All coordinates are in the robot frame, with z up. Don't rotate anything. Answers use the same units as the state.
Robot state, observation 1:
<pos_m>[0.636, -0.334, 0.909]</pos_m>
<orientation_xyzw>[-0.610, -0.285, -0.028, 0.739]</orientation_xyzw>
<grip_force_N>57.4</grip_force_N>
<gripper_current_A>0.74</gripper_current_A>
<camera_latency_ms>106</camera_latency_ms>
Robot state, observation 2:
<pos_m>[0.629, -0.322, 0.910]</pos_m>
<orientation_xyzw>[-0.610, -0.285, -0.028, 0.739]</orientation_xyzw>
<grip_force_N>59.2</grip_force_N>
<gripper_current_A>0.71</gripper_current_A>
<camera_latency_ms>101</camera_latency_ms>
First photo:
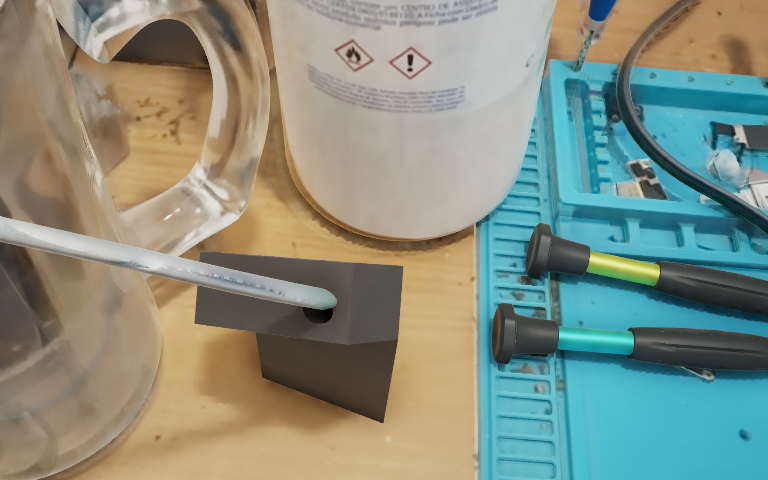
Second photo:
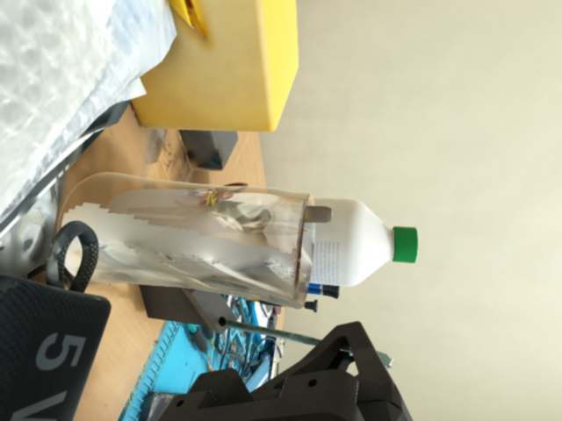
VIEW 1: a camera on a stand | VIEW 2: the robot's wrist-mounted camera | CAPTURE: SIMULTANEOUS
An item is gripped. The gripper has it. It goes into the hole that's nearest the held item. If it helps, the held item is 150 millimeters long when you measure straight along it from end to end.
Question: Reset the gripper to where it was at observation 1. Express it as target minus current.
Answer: [0.007, -0.012, -0.001]
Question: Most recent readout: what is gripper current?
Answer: 0.71 A
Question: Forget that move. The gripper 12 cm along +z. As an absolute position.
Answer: [0.629, -0.322, 1.030]
